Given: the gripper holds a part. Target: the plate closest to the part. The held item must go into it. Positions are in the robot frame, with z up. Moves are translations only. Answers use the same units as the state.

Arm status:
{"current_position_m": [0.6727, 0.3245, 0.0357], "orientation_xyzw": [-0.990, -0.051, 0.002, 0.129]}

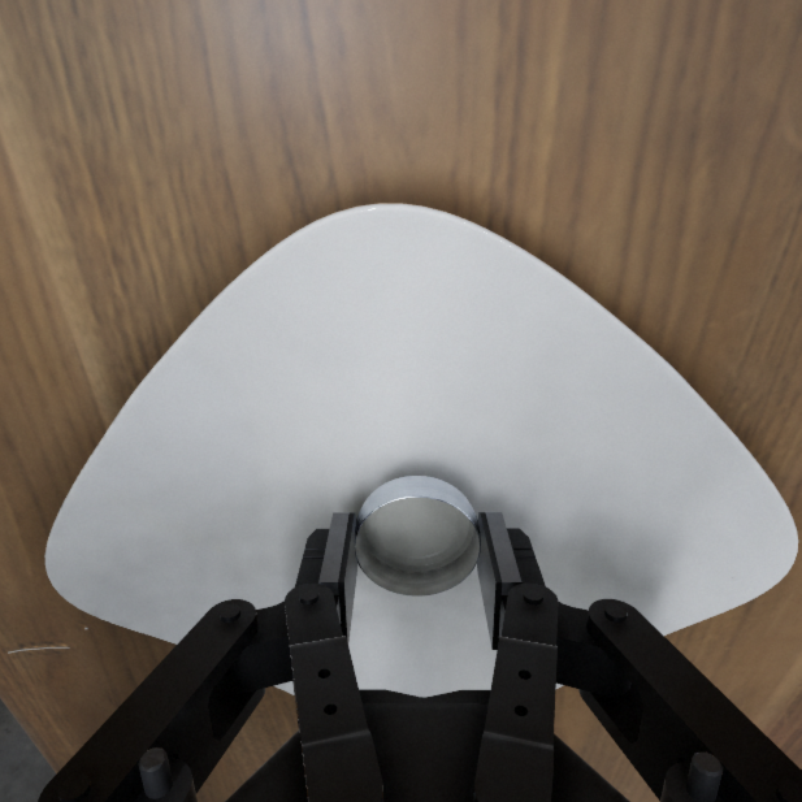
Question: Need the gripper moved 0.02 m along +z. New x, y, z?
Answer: [0.6727, 0.3245, 0.0557]
